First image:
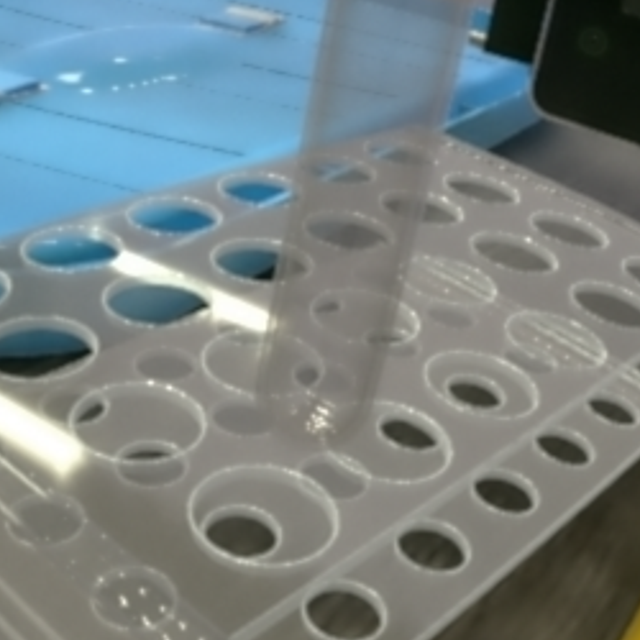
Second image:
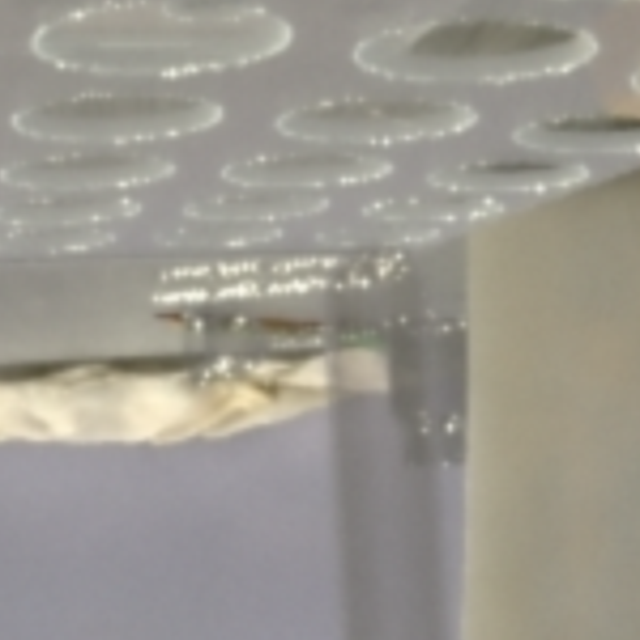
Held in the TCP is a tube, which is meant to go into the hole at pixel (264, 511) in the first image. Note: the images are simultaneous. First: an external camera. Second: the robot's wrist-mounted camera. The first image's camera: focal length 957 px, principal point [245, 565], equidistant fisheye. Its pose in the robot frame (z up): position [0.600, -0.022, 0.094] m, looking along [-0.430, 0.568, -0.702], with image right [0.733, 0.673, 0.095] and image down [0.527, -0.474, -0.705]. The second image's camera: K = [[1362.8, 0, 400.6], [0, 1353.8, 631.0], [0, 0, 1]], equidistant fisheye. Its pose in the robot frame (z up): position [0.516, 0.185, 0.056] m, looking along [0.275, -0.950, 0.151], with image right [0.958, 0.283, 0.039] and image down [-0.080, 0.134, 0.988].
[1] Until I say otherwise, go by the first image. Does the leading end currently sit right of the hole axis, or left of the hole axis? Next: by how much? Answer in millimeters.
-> right, 3 mm
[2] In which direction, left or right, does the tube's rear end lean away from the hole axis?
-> right
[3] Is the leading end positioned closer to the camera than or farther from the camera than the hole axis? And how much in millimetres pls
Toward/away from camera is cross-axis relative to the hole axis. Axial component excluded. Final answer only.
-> farther, 9 mm
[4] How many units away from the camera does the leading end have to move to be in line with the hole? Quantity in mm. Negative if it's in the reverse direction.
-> -9
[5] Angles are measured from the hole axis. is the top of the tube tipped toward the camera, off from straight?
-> no
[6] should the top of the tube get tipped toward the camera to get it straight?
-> yes
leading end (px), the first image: [303, 441]
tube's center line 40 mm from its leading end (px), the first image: [391, 44]
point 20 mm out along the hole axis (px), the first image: [290, 330]
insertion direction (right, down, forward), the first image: [-0.10, 0.71, 0.70]
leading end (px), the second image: [373, 245]
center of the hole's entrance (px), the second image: [376, 236]
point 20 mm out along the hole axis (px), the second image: [383, 407]
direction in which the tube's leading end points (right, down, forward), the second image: [-0.05, -1.00, -0.05]
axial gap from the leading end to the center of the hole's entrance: 2 mm
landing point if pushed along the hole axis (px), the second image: [372, 225]
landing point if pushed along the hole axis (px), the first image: [300, 459]
